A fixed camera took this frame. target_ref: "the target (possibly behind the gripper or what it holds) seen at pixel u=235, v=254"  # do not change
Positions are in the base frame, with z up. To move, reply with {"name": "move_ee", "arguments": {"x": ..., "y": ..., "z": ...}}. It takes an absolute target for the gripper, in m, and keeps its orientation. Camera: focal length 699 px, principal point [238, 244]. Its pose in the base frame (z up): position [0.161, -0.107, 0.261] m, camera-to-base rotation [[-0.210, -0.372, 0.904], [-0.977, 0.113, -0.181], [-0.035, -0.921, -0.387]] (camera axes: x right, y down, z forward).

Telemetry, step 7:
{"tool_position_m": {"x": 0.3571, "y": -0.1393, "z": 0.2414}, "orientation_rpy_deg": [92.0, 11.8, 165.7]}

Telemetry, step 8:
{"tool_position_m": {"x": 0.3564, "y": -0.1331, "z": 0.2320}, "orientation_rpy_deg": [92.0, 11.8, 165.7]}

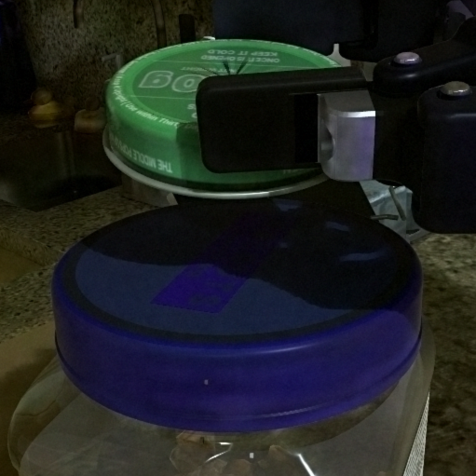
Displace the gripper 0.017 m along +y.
{"name": "move_ee", "arguments": {"x": 0.3564, "y": -0.1161, "z": 0.2320}}

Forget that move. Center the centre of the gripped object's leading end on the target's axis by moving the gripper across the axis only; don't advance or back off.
{"name": "move_ee", "arguments": {"x": 0.3567, "y": -0.1327, "z": 0.2320}}
